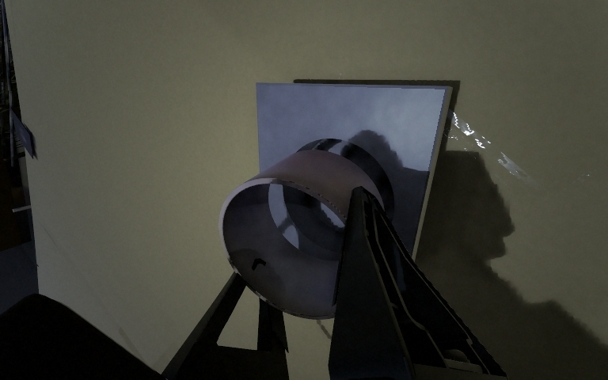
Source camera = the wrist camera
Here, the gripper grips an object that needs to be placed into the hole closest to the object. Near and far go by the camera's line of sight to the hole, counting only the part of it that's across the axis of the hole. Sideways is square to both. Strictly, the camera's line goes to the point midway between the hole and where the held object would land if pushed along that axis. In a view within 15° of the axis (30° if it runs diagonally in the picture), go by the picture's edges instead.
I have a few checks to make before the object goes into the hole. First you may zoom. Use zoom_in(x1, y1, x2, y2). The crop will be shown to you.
zoom_in(230, 60, 460, 290)
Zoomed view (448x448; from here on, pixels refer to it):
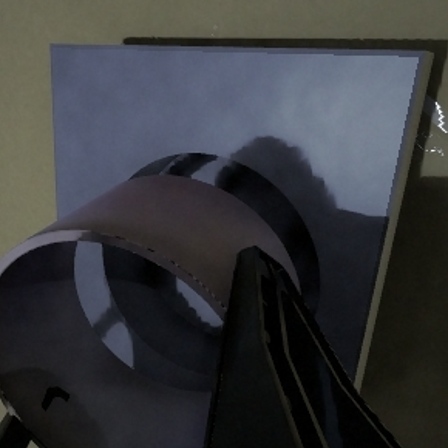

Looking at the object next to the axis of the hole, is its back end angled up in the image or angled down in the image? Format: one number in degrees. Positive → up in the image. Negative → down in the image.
-7

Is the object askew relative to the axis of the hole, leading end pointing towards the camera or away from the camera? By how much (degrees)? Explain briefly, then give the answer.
Leading end at (174, 295)
30 mm back along its center line: (136, 343)
If it were straight, that would be at (125, 334)
The difference has a component of 2.1 px towards the camera
At about 2.59 px/mm, that's 2.1 / 2.59 = 0.8 mm
Its back end leans asin(0.8 / 30) = 2° that way, so its leading end points away from the camera
Answer: Away, 2 degrees

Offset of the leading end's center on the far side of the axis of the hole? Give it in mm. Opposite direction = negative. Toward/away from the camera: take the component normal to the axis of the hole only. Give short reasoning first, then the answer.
Leading end at (174, 295), hole at (198, 271)
Gap along the axis ≈ 14.4 mm
Pushed straight in, it lands at (192, 280)
Its miss has a component of 9.8 px away from the camera
Scale that way ≈ 2.38 px/mm
Offset = 9.8 / 2.38 = 4.1 mm
Answer: 4.1

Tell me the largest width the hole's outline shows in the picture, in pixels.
239 px

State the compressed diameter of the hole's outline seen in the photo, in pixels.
202 px

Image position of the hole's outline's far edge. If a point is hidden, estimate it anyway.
(130, 326)

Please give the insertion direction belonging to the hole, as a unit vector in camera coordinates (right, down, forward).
[0.51, -0.30, 0.80]

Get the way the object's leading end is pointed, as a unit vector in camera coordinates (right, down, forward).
[0.41, -0.39, 0.83]

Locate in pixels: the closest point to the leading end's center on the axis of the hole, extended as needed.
(180, 286)
